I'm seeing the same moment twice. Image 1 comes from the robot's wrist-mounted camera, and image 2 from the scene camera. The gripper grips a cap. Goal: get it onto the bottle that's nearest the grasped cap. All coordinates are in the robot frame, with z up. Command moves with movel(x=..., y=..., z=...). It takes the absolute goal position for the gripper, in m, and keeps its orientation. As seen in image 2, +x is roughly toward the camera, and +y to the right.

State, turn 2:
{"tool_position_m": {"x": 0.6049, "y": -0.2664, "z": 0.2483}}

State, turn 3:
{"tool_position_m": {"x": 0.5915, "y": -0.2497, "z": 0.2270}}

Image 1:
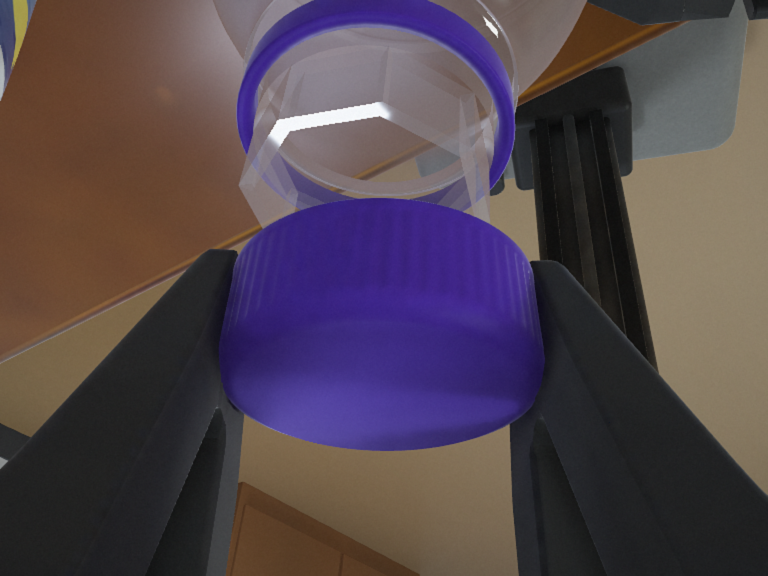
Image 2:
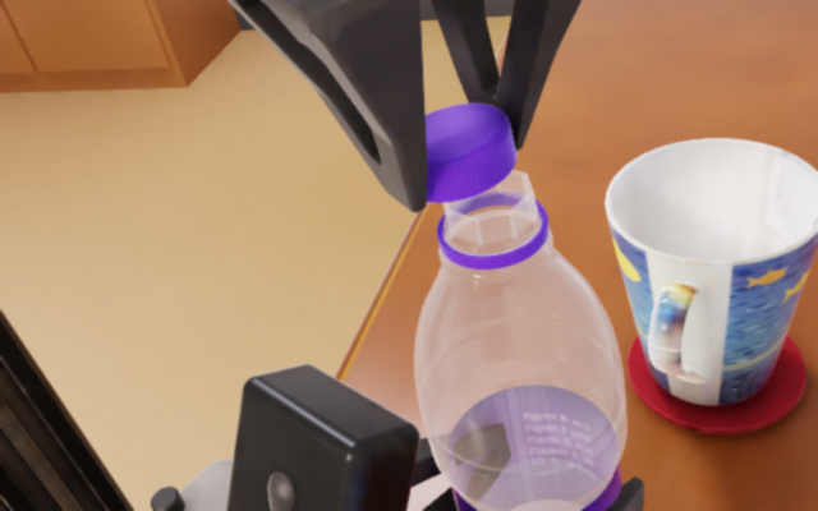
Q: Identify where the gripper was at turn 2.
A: {"x": 0.6049, "y": -0.2664, "z": 0.2483}
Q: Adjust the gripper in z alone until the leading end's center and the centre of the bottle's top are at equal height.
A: movel(x=0.5915, y=-0.2497, z=0.2218)
